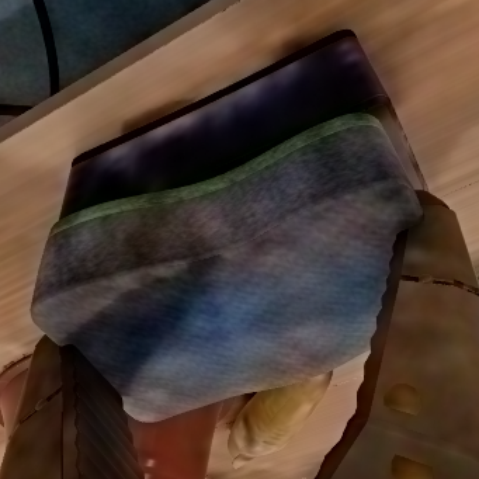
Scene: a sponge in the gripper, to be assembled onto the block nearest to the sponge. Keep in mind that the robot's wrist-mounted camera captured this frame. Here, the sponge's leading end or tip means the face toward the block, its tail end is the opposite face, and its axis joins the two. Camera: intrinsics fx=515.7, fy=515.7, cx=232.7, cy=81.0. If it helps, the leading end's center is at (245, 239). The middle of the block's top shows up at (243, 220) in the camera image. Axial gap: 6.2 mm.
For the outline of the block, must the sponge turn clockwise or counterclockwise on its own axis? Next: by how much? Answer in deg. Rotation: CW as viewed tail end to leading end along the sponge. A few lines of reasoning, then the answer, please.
Across its leading end, its midline runs from (100, 288) to (403, 185)
Matched to the block, that would run from (108, 297) to (399, 174)
So it's rolled about 6° clockwise
Answer: 6° counterclockwise
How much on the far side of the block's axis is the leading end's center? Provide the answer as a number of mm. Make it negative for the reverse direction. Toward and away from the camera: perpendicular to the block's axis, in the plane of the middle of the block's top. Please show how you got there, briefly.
Leading end at (245, 239), block at (243, 220)
Gap along the axis ≈ 6.2 mm
Pushed straight on, it lands at (243, 225)
Its miss has a component of 5.0 px away from the camera
Scale that way ≈ 1.79 px/mm
Offset = 5.0 / 1.79 = 2.8 mm
Answer: 2.8
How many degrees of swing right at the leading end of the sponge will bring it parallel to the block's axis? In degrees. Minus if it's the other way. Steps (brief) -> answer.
Leading end at (245, 239)
30 mm back along its center line: (253, 316)
If it were straight, that would be at (255, 321)
The difference has a component of 1.1 px left
At about 3.29 px/mm, that's 1.1 / 3.29 = 0.3 mm
Its tail end leans asin(0.3 / 30) = 1° that way, so its leading end points right
Answer: -1
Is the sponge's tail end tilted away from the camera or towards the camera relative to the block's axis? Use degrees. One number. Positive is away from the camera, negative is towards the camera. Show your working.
If it were straight, the sponge would be seen about 53° from end-on
It's seen about 48° from end-on
Its tail end leans 53 - 48 = 5° towards the camera, so its leading end points away from the camera
Answer: -5
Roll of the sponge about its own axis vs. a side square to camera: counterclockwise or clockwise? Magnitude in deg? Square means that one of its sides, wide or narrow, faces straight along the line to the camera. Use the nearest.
17° counterclockwise
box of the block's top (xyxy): [47, 92, 433, 313]
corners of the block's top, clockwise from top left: (47, 241), (387, 92), (433, 199), (137, 313)
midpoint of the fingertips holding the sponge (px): (244, 266)
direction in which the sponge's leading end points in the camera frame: [-0.07, -0.51, 0.86]
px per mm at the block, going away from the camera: 1.8
